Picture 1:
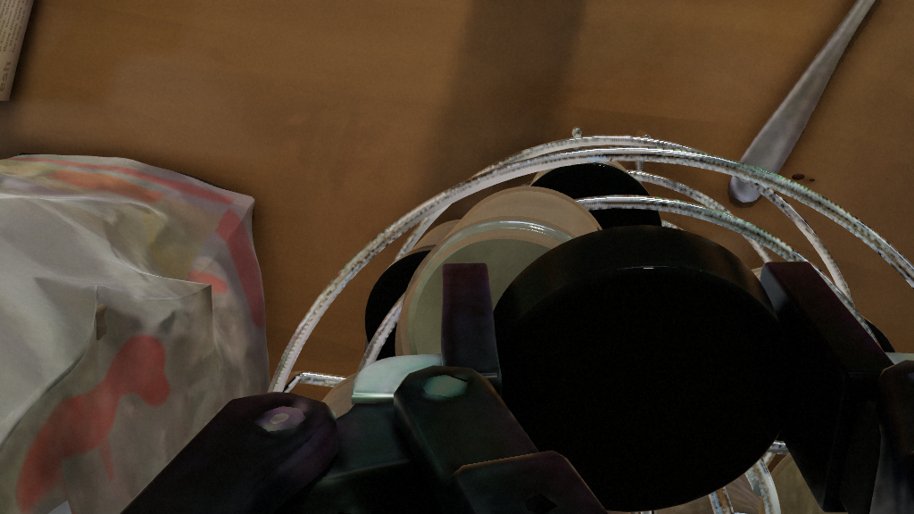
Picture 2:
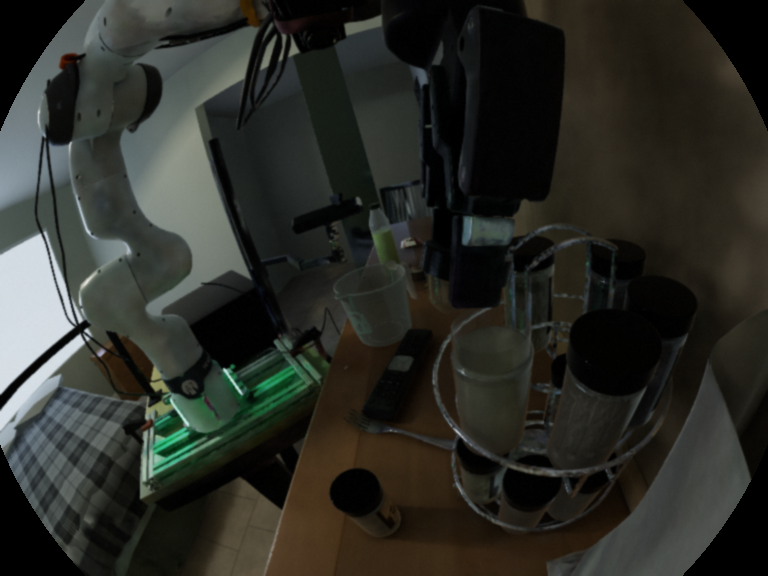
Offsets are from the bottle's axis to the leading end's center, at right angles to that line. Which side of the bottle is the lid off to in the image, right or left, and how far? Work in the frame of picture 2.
Left, 10.0 mm
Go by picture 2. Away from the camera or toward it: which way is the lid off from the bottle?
away
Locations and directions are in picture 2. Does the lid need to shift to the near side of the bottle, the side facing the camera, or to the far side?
near
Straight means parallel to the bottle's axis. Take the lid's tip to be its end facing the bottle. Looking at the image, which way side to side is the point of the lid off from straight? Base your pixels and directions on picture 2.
Left
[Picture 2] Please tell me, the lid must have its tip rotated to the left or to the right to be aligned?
To the right.
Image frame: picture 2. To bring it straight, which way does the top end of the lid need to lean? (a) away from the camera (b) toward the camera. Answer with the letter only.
b
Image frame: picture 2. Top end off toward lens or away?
away
